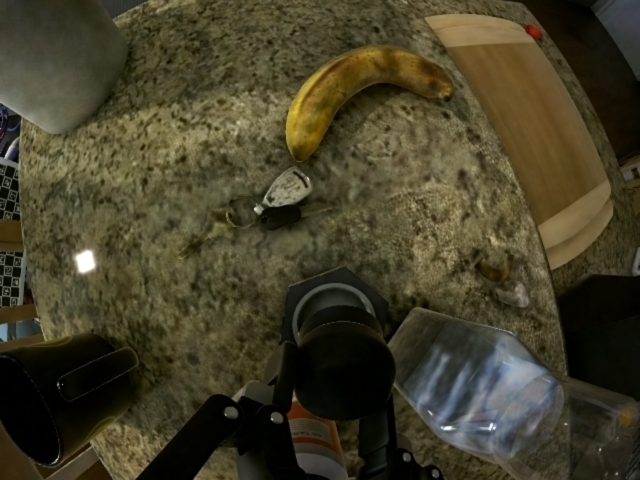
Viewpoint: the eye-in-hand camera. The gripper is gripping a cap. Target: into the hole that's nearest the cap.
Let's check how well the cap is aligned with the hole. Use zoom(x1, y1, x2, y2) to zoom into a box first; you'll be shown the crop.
zoom(230, 200, 430, 400)
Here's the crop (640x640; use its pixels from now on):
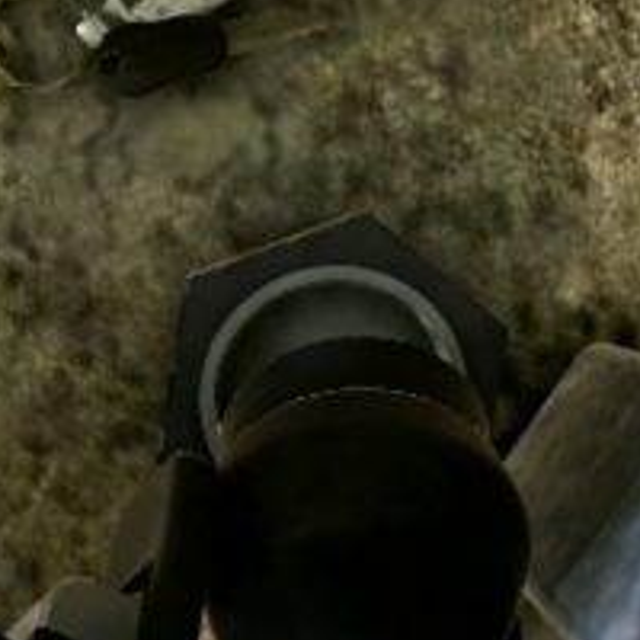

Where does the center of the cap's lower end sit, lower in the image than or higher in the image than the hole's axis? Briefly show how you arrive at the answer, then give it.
Leading end at [355, 446], hole at [335, 399]
Gap along the axis ≈ 25.3 mm
Pushed straight in, it lands at [338, 418]
Its miss has a component of 18.8 px toward the bottom of the picture
Scale that way ≈ 4.78 px/mm
Offset = 18.8 / 4.78 = 3.9 mm
Answer: Lower

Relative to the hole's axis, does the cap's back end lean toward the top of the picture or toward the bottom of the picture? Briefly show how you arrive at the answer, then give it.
Leading end at [355, 446]
30 mm back along its center line: [360, 569]
If it were straight, that would be at [381, 492]
The difference has a component of 81.9 px toward the bottom of the picture
At about 6.21 px/mm, that's 81.9 / 6.21 = 13.2 mm
Its back end leans asin(13.2 / 30) = 26° that way, so its leading end points toward the top of the picture
Answer: Down
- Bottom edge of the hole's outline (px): [334, 515]
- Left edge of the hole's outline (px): [213, 400]
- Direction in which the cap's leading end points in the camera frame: [0.03, -0.34, 0.94]
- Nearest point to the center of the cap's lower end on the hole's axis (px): [351, 425]
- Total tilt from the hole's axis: 27°
